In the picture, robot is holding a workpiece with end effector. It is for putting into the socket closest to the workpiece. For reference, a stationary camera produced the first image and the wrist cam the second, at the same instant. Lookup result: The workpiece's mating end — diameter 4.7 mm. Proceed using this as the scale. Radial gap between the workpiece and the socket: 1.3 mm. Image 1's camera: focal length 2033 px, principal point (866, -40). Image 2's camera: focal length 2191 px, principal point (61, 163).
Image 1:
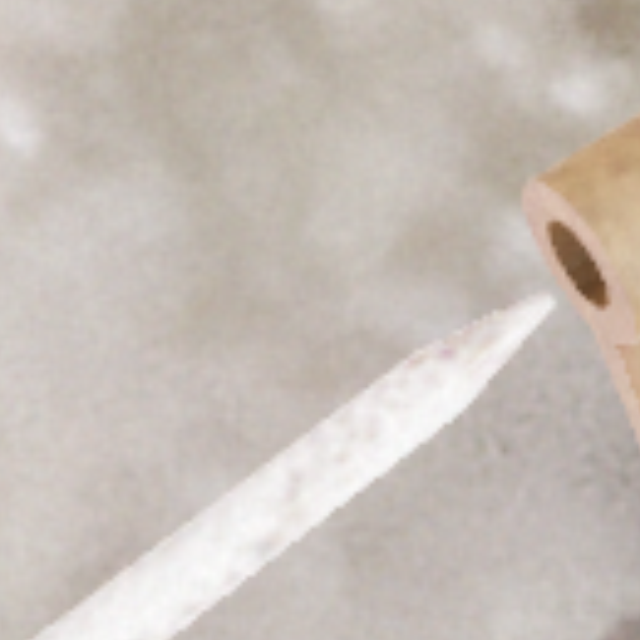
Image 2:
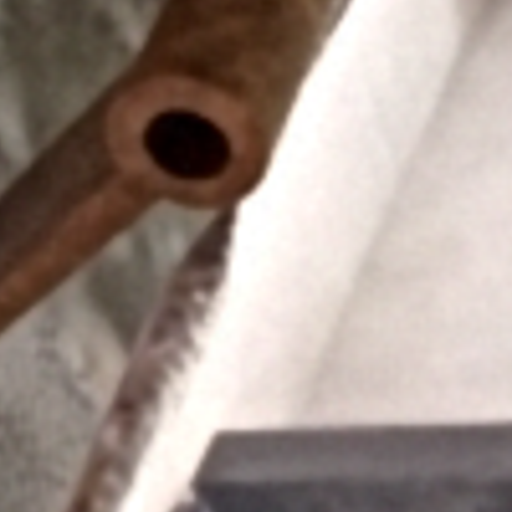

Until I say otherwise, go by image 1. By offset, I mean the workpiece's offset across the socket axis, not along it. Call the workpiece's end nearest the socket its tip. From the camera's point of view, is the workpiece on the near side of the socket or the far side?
The near side.

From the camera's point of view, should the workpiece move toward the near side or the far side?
Toward the far side.

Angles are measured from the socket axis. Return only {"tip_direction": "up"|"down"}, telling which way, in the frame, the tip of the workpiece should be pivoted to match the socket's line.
{"tip_direction": "down"}

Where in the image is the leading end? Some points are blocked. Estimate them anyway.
(549, 297)

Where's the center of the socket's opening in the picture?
(577, 264)

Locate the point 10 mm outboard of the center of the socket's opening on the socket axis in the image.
(456, 341)

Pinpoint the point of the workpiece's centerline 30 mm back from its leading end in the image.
(153, 596)

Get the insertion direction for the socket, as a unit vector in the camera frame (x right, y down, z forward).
[0.75, -0.46, 0.48]

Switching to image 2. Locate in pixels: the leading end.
(233, 206)

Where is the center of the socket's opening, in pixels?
(186, 145)

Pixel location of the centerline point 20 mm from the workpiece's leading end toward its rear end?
(146, 401)

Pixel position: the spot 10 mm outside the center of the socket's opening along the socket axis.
(147, 229)

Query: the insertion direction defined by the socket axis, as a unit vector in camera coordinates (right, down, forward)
[0.33, -0.64, 0.69]

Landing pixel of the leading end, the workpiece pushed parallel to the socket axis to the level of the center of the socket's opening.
(249, 169)

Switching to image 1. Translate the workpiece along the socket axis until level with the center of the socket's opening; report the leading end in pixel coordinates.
(603, 262)
